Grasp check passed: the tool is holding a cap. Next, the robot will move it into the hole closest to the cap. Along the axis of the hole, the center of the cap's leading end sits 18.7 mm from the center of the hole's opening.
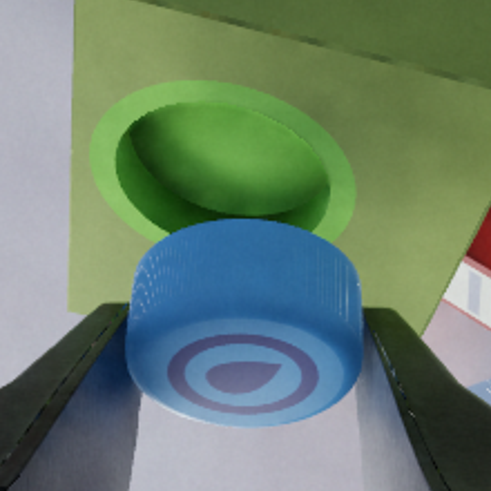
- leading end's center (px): (248,292)
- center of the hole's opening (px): (222,183)
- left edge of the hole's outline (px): (115,156)
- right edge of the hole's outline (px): (327,208)
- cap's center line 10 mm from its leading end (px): (244,350)
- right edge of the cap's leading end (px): (358,306)
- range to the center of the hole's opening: 15.6 cm
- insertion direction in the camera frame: [0.13, -0.74, 0.66]
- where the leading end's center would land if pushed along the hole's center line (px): (268,198)
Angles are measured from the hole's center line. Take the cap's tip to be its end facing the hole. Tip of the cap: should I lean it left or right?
Right.
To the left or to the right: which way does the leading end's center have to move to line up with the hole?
left
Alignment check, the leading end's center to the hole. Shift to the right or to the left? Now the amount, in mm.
8 mm left
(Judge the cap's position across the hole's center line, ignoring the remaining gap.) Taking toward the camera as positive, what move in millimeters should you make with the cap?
1 mm
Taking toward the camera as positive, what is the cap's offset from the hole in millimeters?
-1 mm
